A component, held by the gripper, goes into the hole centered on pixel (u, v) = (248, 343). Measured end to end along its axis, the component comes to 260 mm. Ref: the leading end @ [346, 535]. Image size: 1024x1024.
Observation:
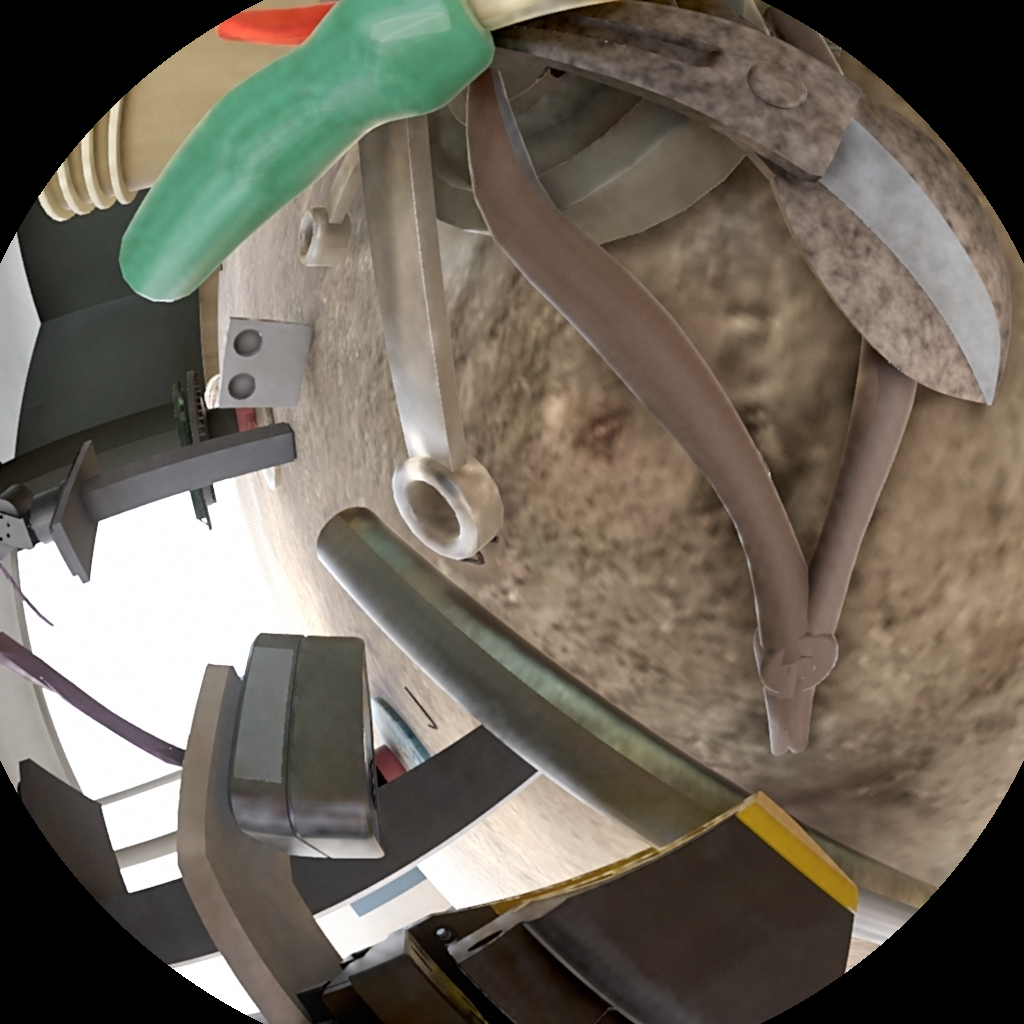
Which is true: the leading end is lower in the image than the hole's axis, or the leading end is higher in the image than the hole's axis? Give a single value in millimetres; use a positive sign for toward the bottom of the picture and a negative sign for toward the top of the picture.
14.5

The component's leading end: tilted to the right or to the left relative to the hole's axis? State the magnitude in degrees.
Left, 8°

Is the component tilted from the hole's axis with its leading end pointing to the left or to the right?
Left

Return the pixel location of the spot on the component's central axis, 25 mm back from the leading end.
[386, 575]

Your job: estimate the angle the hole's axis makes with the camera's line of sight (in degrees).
13°

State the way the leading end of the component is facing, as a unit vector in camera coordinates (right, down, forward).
[-0.76, -0.49, 0.43]

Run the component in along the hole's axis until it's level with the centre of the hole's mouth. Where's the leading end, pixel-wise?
[245, 360]

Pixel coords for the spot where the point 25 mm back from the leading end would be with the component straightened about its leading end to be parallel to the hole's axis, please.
[377, 579]
